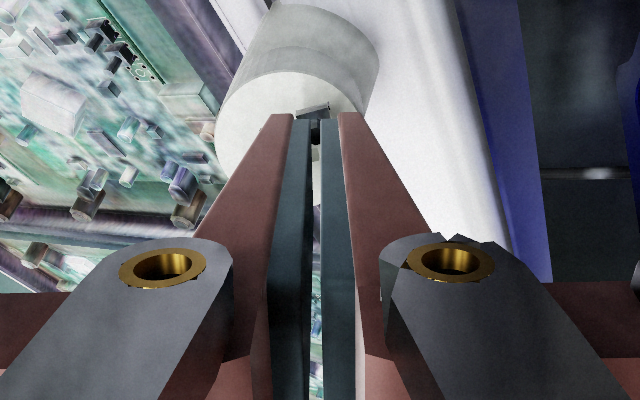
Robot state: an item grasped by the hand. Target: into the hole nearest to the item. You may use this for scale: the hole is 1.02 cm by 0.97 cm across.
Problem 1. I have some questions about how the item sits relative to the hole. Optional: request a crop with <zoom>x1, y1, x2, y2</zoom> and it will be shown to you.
<zoom>210, 20, 410, 220</zoom>
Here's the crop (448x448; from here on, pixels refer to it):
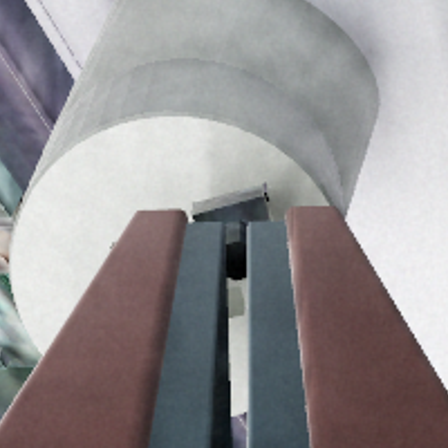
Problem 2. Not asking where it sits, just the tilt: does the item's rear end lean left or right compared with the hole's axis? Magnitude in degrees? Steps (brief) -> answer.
Leading end at (237, 221)
10 mm back along its center line: (237, 258)
If it were straight, that would be at (234, 271)
The difference has a component of 1.1 px right
At about 12.72 px/mm, that's 1.1 / 12.72 = 0.1 mm
Its rear end leans asin(0.1 / 10) = 1° that way, so its leading end points left
=> 1 degree right
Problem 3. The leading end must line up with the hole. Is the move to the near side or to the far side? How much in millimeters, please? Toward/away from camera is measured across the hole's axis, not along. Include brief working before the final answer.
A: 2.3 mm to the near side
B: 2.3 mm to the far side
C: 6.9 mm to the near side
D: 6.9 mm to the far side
Leading end at (237, 221), hole at (179, 279)
Gap along the axis ≈ 1.9 mm
Pushed straight in, it lands at (238, 213)
Its miss has a component of 72.1 px to the near side
Scale that way ≈ 10.49 px/mm
Offset = 72.1 / 10.49 = 6.9 mm
=> D
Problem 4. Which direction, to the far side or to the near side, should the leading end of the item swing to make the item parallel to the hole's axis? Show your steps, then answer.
If it were straight, the item would be seen about 23° from end-on
It's seen about 17° from end-on
Its rear end leans 23 - 17 = 6° to the near side, so its leading end points to the far side
=> Near side
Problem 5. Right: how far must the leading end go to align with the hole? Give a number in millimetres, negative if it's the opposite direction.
-4.5
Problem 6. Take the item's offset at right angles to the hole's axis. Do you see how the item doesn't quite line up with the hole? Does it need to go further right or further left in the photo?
It needs to go further left.
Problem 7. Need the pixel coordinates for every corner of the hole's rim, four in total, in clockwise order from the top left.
(108, 243), (220, 216), (248, 314), (140, 338)
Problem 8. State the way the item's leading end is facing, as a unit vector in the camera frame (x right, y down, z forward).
[0.00, -0.41, 0.91]
